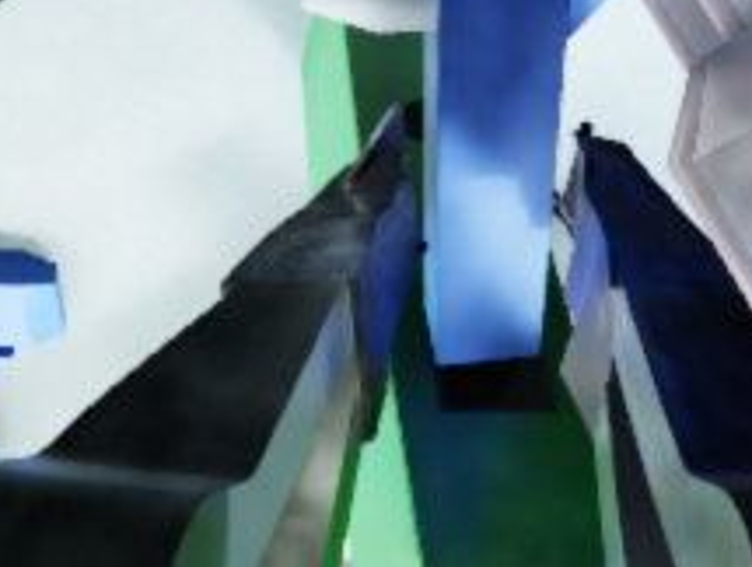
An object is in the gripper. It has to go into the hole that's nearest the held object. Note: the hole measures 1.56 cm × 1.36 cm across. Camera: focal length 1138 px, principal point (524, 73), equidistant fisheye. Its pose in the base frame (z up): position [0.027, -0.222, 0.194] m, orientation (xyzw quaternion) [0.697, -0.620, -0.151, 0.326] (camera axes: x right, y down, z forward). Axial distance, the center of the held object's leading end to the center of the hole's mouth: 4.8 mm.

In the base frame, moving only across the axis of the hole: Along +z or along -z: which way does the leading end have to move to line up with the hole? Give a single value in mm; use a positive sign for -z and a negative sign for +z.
-3

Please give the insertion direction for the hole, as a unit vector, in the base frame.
[-0.99, 0.12, 0.00]

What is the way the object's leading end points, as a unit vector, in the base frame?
[-0.99, -0.11, 0.12]

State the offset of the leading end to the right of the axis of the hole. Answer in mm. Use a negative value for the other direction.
-3

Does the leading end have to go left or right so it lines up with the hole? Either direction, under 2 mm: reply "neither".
right

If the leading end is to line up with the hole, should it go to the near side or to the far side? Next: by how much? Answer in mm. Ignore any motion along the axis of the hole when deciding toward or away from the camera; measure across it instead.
near side, 2 mm

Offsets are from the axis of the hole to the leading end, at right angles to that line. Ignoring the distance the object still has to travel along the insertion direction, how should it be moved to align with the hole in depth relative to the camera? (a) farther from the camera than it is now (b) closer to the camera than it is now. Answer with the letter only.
b
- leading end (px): (481, 329)
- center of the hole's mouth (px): (491, 368)
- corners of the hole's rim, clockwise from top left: (429, 328), (533, 331), (553, 409), (444, 408)
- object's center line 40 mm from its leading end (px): (490, 87)
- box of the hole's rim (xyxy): [429, 328, 553, 409]
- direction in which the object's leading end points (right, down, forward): [-0.05, 0.84, 0.55]
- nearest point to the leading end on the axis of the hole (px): (500, 348)
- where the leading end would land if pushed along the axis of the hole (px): (471, 350)
